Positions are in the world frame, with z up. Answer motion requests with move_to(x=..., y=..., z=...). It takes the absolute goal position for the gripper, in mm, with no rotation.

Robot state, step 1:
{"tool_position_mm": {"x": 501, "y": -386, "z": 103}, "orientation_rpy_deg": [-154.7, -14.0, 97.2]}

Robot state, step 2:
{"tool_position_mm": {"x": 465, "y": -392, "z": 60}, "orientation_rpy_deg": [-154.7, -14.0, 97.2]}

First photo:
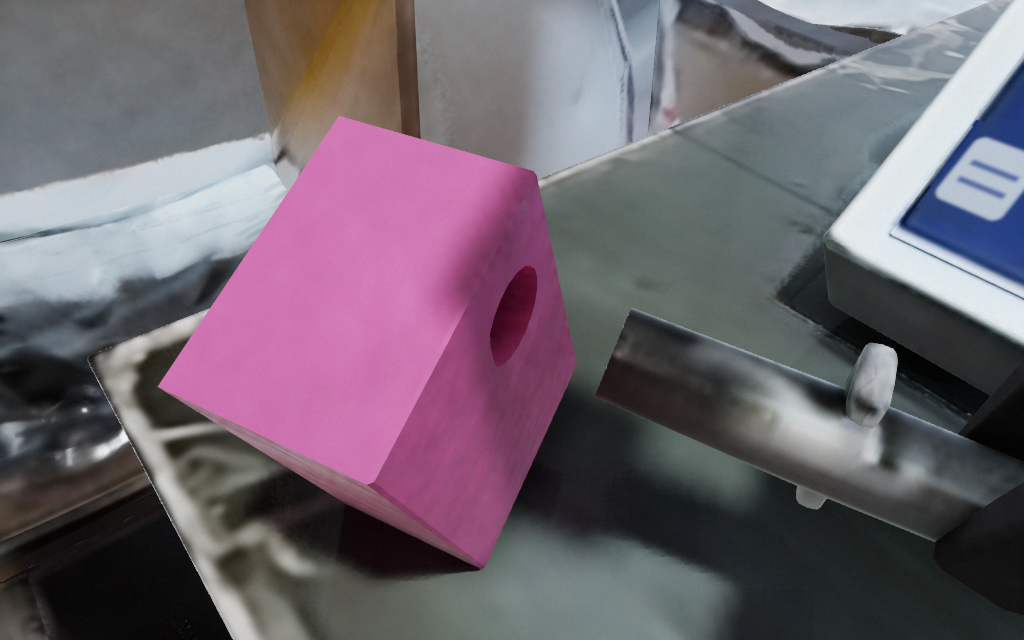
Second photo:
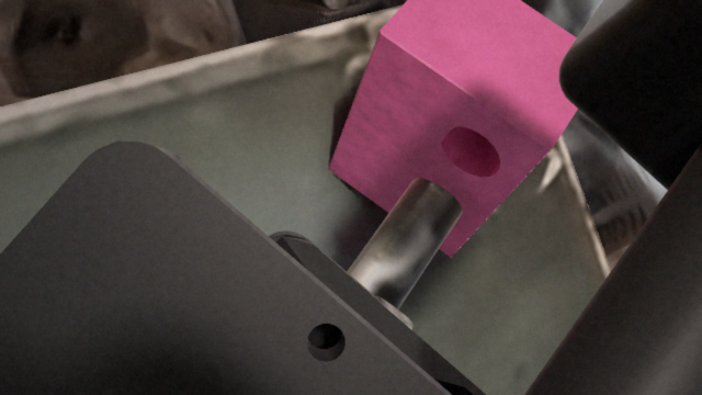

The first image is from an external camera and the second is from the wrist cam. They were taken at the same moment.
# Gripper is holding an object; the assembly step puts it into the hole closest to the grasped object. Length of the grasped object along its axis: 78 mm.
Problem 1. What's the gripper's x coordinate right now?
465 mm
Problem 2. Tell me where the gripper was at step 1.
{"x": 501, "y": -386, "z": 103}
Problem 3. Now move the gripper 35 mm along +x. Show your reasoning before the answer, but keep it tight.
Now at {"x": 465, "y": -392, "z": 60}
Move by {"x": 35, "y": 0, "z": 0}
x: 465 + 35 = 500
y: -392 + 0 = -392
z: 60 + 0 = 60
Answer: move_to(x=500, y=-392, z=60)
